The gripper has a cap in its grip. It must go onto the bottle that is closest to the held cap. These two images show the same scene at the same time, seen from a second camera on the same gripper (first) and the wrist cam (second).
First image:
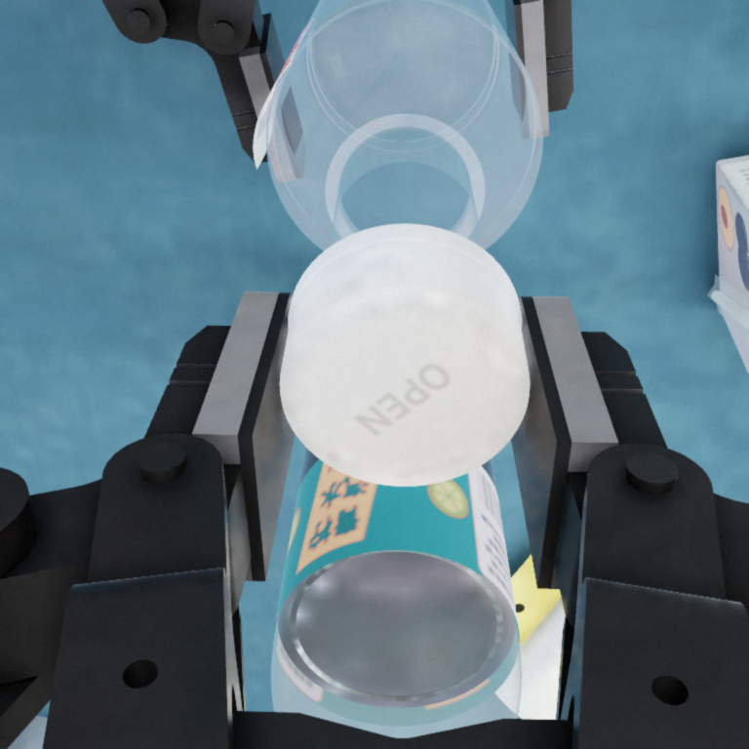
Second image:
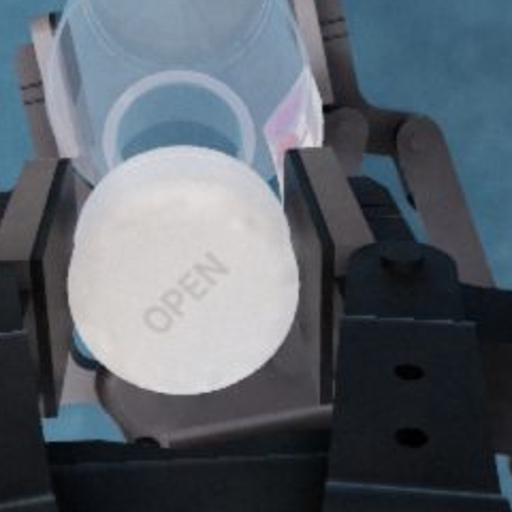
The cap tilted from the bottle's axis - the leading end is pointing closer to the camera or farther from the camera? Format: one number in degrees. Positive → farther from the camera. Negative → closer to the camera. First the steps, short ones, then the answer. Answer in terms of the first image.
If it were straight, the cap would be seen about 27° from end-on
It's seen about 34° from end-on
Its tail end leans 34 - 27 = 7° farther from the camera, so its leading end points closer to the camera
Answer: -7
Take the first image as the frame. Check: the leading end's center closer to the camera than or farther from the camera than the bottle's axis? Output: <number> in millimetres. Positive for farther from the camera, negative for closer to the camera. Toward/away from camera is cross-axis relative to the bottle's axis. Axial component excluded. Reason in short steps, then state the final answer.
The first image: leading end at (404, 326), bottle at (404, 196)
The second image: leading end at (182, 248), bottle at (179, 145)
Let g be the gap along the axis, d the offset away from the first image's camera, and s the offset to the right in the first image
s ≈ -0.1 mm
In the first image it looks 18.4 mm out along the axis: 0.33 g + 0.95 d = 18.4
In the second image it looks 16.0 mm out along the axis: 0.38 g - 0.92 d + 0.03 s = 16.0
Solving: g = 48.3 mm, d = 2.6 mm
Answer: 2.6
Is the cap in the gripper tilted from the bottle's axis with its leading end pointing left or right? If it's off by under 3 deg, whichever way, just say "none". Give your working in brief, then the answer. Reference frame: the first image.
Leading end at (404, 326)
10 mm back along its center line: (404, 368)
If it were straight, that would be at (404, 361)
The difference has a component of 0.1 px left
At about 7.44 px/mm, that's 0.1 / 7.44 = 0.0 mm
Its tail end leans asin(0.0 / 10) = 0° that way
Answer: none
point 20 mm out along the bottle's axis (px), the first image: (404, 235)
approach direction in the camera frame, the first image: [0.03, -0.50, 0.86]
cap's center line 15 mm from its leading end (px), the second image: (183, 288)
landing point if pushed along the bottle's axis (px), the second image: (179, 132)
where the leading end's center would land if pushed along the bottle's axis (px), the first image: (404, 210)
